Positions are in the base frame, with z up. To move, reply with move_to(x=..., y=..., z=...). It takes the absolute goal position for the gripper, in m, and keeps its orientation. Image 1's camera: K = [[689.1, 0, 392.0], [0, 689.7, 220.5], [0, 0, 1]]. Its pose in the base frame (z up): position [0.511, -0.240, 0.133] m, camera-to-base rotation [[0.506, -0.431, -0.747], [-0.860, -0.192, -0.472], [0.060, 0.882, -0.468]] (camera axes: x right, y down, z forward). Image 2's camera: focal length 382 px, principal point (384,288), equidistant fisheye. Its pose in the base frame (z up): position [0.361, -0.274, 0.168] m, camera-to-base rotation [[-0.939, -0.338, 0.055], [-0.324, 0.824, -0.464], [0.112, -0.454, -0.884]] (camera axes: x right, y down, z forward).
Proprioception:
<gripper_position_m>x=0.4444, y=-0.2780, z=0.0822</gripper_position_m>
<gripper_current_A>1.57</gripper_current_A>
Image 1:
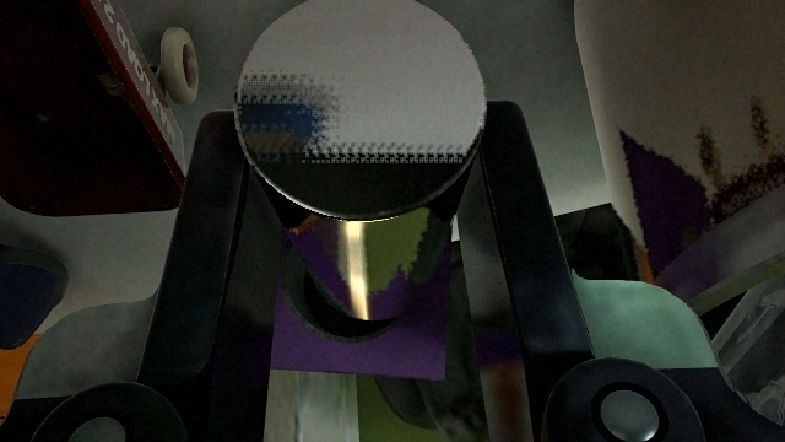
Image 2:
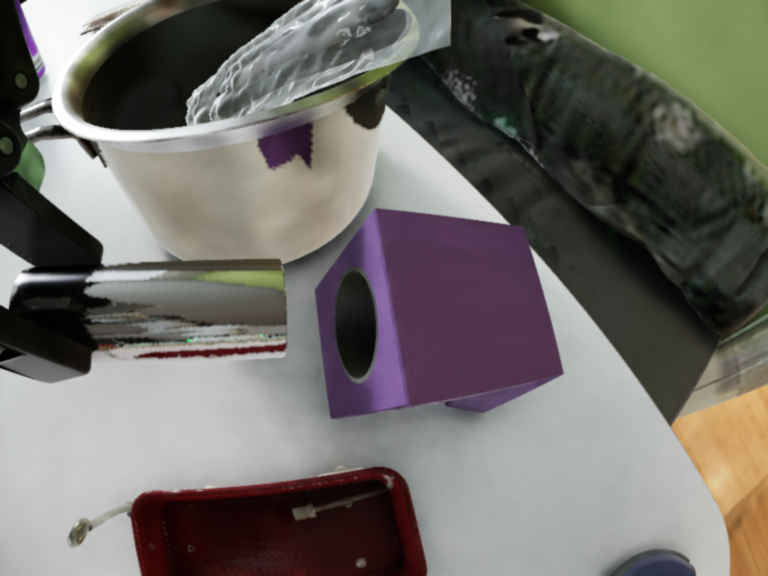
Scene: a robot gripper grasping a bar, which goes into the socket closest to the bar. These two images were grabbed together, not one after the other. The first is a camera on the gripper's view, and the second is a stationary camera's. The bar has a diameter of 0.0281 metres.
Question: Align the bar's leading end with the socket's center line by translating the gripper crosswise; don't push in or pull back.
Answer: move_to(x=0.4411, y=-0.2728, z=0.0826)
